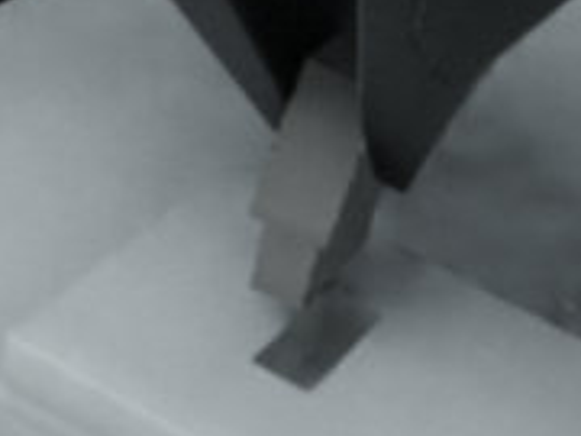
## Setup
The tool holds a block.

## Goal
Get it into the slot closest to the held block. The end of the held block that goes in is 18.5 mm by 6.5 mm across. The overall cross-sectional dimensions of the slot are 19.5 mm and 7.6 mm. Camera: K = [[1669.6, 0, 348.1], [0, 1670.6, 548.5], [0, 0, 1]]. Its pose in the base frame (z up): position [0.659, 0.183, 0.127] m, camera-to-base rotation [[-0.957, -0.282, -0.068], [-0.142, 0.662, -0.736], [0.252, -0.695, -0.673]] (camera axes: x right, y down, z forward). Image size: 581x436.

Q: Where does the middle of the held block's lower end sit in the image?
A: [310, 262]

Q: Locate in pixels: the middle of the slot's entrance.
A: [320, 336]

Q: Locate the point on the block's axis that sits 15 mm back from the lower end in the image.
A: [340, 149]

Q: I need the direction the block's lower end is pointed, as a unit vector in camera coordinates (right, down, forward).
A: [-0.23, 0.70, 0.67]

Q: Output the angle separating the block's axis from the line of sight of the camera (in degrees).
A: 57

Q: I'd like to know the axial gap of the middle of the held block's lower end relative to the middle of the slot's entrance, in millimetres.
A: 6

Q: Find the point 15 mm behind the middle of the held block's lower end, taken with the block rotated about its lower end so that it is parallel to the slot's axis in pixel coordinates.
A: [342, 150]

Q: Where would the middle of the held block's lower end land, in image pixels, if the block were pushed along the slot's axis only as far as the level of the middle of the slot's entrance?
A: [298, 302]

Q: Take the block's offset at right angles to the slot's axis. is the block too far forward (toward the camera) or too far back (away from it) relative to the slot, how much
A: too far back, 5 mm

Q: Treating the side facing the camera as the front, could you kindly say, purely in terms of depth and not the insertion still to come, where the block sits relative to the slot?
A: Behind it

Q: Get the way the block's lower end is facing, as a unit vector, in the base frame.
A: [-0.02, 0.00, -1.00]

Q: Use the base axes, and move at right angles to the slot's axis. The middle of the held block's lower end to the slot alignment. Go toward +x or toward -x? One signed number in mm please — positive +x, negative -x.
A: -3

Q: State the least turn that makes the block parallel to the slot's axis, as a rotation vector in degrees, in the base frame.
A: [0, -1, 0]

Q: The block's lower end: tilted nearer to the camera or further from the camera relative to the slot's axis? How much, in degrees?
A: 0°

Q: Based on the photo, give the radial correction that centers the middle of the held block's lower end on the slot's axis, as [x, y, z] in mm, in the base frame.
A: [-3.5, 5.3, 0.0]

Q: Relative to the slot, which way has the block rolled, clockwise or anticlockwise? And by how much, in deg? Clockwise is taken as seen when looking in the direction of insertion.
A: 3° anticlockwise
